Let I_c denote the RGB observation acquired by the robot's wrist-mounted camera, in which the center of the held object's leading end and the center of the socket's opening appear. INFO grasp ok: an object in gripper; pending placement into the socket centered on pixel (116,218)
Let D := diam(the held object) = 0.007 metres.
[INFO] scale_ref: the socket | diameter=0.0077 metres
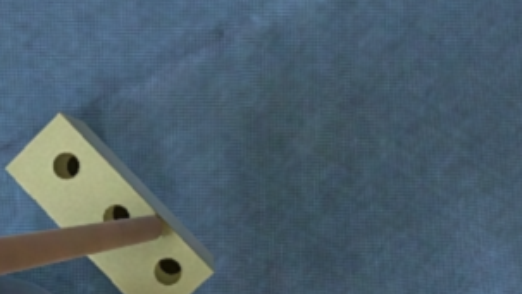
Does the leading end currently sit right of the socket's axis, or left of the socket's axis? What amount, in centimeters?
right, 1.0 cm
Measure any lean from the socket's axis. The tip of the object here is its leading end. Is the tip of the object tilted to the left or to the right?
The tip is tilted to the right.
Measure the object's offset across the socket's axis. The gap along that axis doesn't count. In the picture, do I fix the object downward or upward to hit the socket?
Fix it upward in the picture.
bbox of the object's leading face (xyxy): [139, 215, 163, 240]
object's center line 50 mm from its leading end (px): [69, 243]
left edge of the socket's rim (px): [102, 218]
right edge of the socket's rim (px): [130, 218]
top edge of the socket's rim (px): [116, 204]
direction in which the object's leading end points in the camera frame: [0.44, -0.04, 0.89]
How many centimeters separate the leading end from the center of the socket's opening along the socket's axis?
Unclear when looking along the axis: probably 0 to 0.6 cm. A side view would help.
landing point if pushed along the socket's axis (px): [151, 227]
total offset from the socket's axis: 1.0 cm
